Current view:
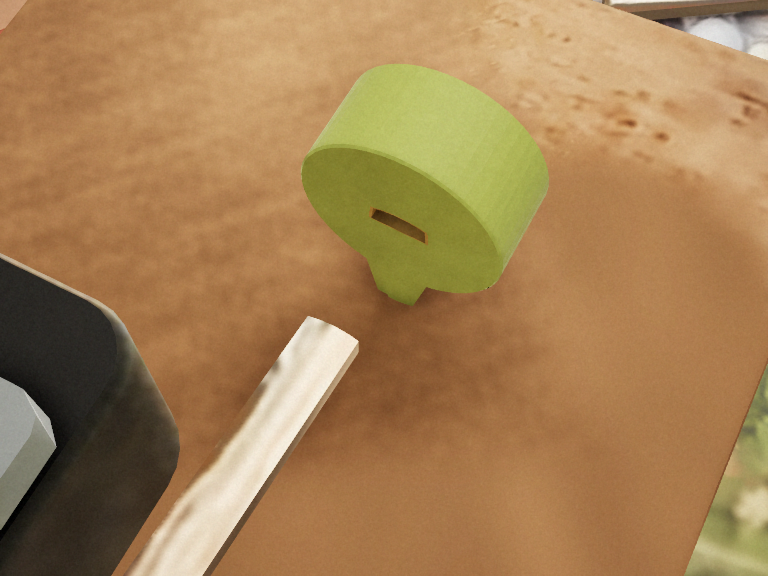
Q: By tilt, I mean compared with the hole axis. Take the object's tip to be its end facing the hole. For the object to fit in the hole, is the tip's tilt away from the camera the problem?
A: Yes
